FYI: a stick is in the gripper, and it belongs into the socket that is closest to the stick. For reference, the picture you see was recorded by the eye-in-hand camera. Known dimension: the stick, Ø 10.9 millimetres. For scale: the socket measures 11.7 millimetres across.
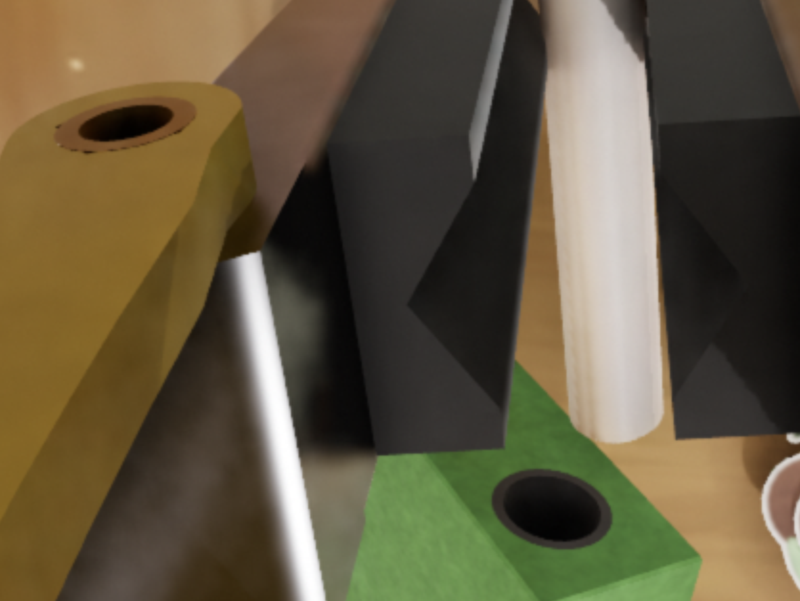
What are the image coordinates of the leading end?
(616, 417)
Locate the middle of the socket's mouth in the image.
(552, 507)
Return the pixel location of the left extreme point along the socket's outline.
(503, 495)
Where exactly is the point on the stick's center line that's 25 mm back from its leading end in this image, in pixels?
(605, 227)
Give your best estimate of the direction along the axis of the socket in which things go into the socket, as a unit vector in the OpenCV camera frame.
[-0.21, 0.93, 0.31]
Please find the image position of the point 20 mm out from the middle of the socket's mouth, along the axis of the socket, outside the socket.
(586, 361)
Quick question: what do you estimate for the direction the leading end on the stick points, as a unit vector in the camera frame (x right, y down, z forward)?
[0.05, 0.93, 0.36]
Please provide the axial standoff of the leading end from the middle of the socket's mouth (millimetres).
11.6
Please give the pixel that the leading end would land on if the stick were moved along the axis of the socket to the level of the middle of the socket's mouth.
(596, 498)
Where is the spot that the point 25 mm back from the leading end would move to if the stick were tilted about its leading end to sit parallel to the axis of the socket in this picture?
(663, 227)
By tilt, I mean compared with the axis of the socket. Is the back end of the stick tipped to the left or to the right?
left
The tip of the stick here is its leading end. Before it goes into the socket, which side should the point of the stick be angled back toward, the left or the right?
It should be angled back toward the left.
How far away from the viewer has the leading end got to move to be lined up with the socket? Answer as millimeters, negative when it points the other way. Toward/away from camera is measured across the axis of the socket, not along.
-3.8
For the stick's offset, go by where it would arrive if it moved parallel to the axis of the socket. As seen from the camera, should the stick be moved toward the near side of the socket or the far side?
near
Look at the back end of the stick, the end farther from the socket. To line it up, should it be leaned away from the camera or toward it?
Away
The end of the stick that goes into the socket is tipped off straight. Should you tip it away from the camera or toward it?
toward
